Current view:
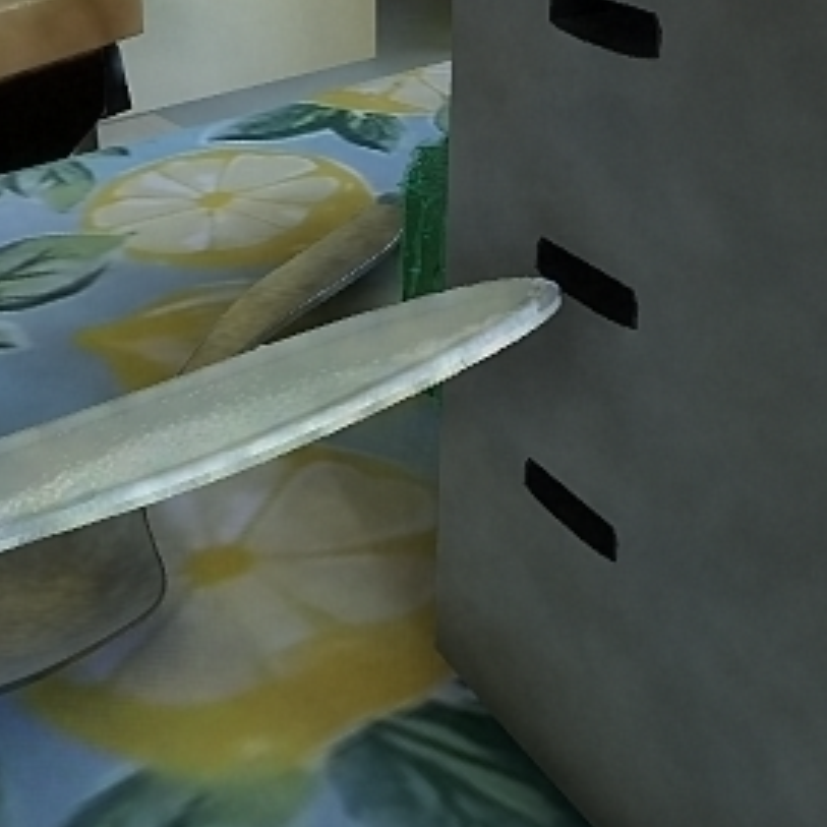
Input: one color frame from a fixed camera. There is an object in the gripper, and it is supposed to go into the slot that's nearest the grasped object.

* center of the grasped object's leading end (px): [557, 286]
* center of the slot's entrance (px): [584, 283]
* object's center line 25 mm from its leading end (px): [333, 374]
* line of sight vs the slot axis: 54 deg
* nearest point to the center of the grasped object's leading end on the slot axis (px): [550, 291]
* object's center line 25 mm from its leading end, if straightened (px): [344, 340]
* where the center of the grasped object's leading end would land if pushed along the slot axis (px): [591, 278]
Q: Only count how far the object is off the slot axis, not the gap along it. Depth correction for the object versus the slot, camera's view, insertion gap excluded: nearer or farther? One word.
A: farther
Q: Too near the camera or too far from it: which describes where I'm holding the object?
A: Too near the camera.
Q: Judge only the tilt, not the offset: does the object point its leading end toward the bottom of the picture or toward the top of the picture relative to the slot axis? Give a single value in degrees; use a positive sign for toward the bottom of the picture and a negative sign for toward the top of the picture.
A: -7
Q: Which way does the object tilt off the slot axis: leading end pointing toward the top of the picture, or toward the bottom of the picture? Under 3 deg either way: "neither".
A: up
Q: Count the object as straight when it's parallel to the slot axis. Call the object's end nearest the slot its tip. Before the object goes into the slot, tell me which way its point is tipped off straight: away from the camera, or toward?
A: Toward
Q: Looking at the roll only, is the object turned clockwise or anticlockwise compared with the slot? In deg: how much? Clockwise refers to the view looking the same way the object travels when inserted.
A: 8 deg clockwise
